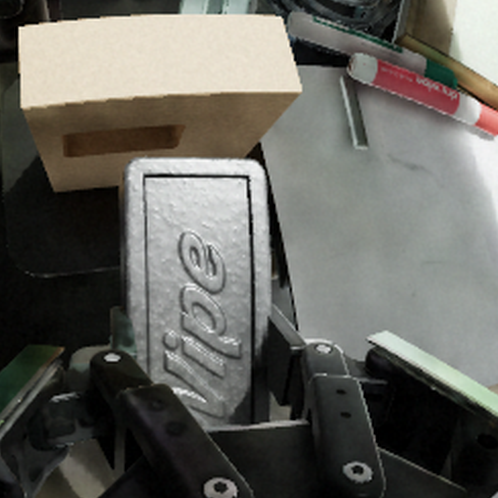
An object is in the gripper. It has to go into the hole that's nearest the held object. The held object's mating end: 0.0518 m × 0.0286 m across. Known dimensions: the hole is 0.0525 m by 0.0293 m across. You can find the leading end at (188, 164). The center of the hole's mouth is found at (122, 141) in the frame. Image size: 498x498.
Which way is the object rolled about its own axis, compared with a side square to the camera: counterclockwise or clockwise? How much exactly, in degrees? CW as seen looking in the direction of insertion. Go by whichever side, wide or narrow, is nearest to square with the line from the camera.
10° clockwise
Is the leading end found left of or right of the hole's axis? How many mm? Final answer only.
25.0 mm right
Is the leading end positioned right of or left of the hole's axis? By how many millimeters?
25.0 mm right
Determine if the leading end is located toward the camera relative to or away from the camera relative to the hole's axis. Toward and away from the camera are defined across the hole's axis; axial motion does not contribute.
Toward
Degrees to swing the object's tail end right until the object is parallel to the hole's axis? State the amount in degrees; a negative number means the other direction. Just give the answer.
5
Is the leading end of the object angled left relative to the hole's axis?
No
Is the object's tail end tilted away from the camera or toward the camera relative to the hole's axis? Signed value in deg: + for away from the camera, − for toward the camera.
1
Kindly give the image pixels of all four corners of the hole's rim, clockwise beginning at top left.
(59, 134), (187, 124), (176, 148), (64, 158)
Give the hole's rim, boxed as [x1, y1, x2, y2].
[59, 124, 187, 158]
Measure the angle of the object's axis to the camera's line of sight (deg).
74
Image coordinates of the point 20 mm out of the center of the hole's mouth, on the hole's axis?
(127, 185)
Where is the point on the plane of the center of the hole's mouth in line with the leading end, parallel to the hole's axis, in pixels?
(180, 112)
